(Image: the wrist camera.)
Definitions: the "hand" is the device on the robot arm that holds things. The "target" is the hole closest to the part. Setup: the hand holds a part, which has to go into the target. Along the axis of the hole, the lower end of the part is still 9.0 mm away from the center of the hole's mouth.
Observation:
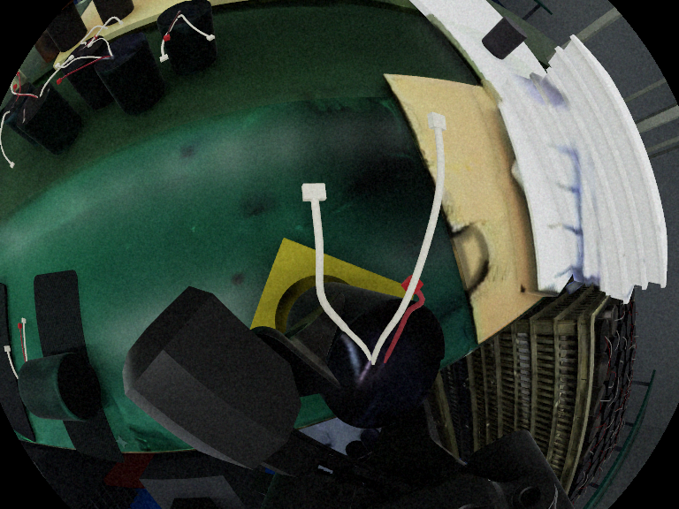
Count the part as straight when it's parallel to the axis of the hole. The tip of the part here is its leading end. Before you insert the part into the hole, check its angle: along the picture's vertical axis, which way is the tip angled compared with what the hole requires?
Up
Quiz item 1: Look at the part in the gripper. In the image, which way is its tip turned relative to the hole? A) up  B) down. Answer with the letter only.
A
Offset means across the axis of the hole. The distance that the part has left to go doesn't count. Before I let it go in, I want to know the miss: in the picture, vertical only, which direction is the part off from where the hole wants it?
Down
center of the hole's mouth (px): (321, 320)
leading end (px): (329, 326)
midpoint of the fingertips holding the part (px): (375, 338)
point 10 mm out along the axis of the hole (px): (323, 322)
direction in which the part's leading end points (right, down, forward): [-0.37, 0.02, 0.93]
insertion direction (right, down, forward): [-0.24, 0.12, 0.96]
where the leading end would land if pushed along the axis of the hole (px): (327, 324)
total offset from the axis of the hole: 6.1 mm
